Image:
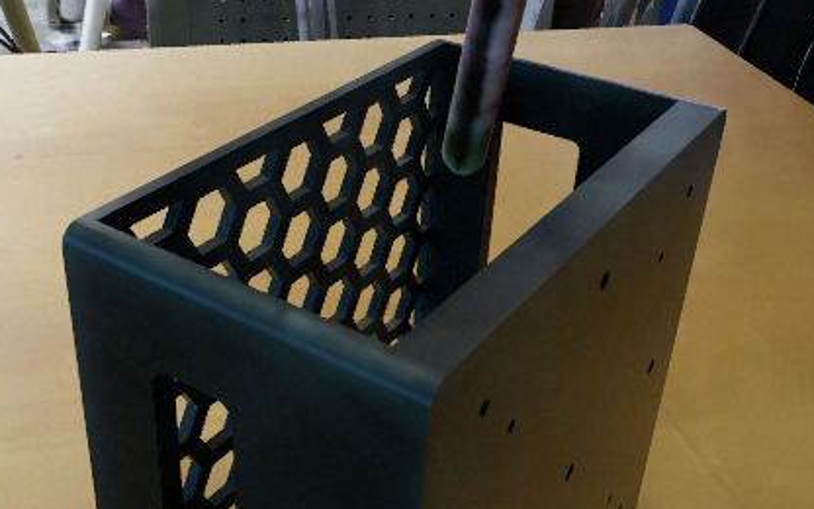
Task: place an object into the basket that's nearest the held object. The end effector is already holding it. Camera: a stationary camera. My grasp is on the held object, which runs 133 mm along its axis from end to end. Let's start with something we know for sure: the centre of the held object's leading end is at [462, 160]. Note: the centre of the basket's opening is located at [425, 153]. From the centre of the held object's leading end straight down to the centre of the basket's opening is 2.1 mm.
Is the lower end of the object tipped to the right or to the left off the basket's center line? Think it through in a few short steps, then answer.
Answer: Lower end at [462, 160]
30 mm back along its center line: [486, 57]
If it were straight, that would be at [475, 13]
The difference has a component of 13.2 px to the right
At about 5.59 px/mm, that's 13.2 / 5.59 = 2.4 mm
Its tail end leans asin(2.4 / 30) = 5° that way, so its lower end points to the left
Answer: left
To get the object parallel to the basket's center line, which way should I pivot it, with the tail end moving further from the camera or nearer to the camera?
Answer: further
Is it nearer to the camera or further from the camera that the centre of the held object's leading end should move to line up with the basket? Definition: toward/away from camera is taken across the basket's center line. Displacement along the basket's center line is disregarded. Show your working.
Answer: Lower end at [462, 160], basket at [425, 153]
Gap along the axis ≈ 2.1 mm
Pushed straight in, it lands at [461, 170]
Its miss has a component of 14.9 px nearer to the camera
Scale that way ≈ 2.11 px/mm
Offset = 14.9 / 2.11 = 7.1 mm
Answer: further
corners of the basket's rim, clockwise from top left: [93, 221], [444, 42], [679, 100], [392, 347]
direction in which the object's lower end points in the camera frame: [-0.05, 0.52, 0.85]
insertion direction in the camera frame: [-0.03, 0.86, 0.52]
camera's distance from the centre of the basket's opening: 21.7 cm
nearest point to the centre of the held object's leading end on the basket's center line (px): [426, 143]
